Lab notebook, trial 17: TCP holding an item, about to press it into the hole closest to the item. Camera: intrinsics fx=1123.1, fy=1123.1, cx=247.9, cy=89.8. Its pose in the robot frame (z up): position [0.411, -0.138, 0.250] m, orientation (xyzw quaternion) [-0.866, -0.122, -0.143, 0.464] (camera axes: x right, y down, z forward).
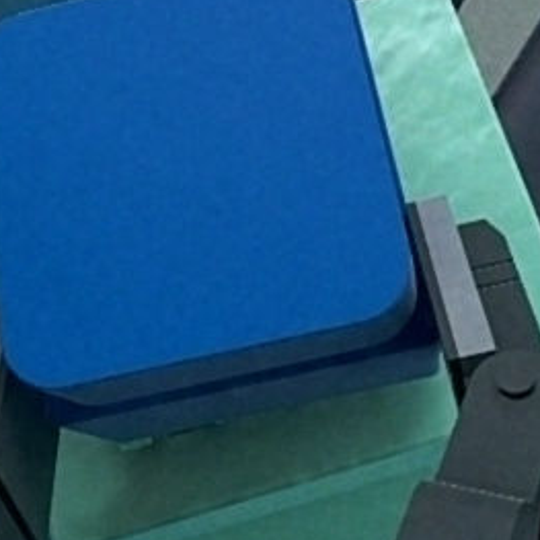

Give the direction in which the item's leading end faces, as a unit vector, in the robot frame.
[0.41, 0.59, -0.70]

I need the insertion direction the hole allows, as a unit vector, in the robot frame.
[0.40, 0.57, -0.72]

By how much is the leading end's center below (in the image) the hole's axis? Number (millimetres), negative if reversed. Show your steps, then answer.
Leading end at [244, 246], hole at [238, 244]
Gap along the axis ≈ 6.5 mm
Pushed straight in, it lands at [249, 254]
Its miss has a component of 10.7 px down in the image
Scale that way ≈ 4.69 px/mm
Offset = 10.7 / 4.69 = 2.3 mm
=> 2.3

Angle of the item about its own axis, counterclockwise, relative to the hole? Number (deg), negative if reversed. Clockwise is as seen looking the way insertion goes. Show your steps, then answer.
Across its leading end, its midline runs from [90, 281] to [403, 210]
Matched to the hole, that would run from [92, 295] to [399, 197]
So it's rolled about 5° clockwise
=> -5

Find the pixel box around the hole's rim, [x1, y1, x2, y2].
[55, 56, 446, 453]

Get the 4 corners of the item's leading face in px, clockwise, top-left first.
[71, 135], [366, 64], [443, 374], [112, 445]

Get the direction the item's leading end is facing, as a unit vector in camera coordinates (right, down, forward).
[0.17, 0.36, 0.92]
